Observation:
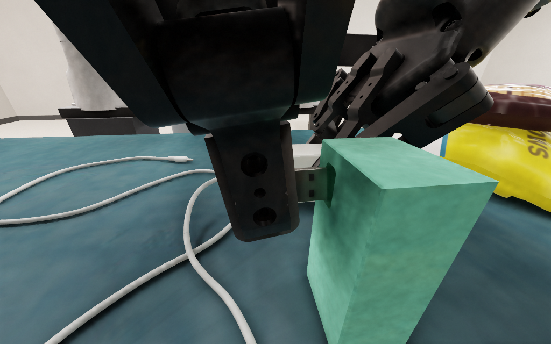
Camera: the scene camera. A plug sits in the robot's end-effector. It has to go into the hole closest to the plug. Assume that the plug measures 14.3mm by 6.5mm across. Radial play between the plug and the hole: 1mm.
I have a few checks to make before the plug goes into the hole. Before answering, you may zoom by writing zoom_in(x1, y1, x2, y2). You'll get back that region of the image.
zoom_in(270, 130, 370, 230)
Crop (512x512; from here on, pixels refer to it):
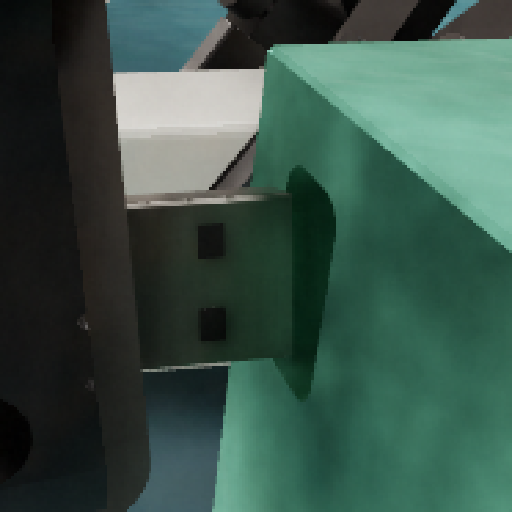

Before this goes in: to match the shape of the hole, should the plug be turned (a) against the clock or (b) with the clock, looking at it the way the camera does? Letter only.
b

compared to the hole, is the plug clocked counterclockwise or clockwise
counterclockwise

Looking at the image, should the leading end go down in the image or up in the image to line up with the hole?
Down

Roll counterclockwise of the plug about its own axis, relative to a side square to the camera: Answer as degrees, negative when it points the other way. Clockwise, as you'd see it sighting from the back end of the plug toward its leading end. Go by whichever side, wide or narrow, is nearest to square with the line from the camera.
-13

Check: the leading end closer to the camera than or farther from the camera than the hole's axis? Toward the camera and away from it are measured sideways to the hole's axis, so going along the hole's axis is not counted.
Farther

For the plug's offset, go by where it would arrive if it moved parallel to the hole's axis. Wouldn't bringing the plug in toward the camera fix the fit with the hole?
Yes
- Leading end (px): (279, 270)
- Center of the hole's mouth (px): (298, 284)
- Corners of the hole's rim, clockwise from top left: (291, 154), (340, 205), (306, 415), (264, 348)
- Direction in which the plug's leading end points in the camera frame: [0.99, -0.07, 0.14]
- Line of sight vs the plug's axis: 68°
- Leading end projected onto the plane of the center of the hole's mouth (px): (283, 269)
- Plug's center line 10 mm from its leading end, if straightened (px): (146, 278)
